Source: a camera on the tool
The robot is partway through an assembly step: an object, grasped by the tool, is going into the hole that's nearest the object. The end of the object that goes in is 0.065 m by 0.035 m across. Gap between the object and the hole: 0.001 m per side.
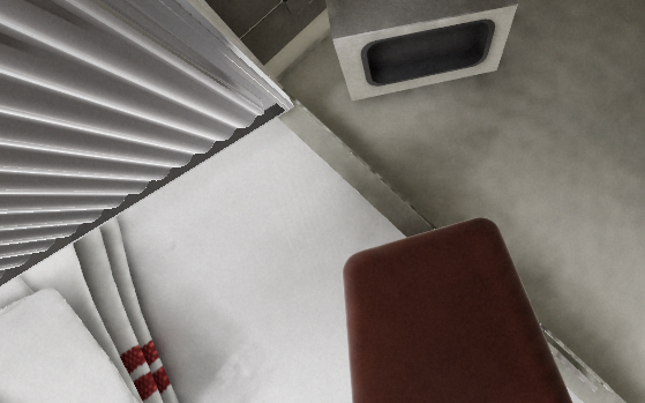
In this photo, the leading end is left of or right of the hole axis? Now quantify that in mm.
29 mm left

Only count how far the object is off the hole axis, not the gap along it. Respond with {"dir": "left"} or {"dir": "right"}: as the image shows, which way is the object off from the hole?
{"dir": "left"}

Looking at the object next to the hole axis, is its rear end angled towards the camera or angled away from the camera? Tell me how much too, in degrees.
16.9° towards

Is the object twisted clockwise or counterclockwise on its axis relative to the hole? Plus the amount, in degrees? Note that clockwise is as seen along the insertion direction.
5.8° counterclockwise

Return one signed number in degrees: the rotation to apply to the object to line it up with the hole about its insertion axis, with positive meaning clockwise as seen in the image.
5.8
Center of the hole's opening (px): [428, 55]
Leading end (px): [421, 246]
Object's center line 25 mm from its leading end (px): [435, 306]
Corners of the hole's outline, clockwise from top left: [364, 44], [491, 19], [481, 63], [372, 86]
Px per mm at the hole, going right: 1.8
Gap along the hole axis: 98 mm
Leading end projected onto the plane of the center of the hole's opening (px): [377, 66]
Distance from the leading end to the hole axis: 29 mm
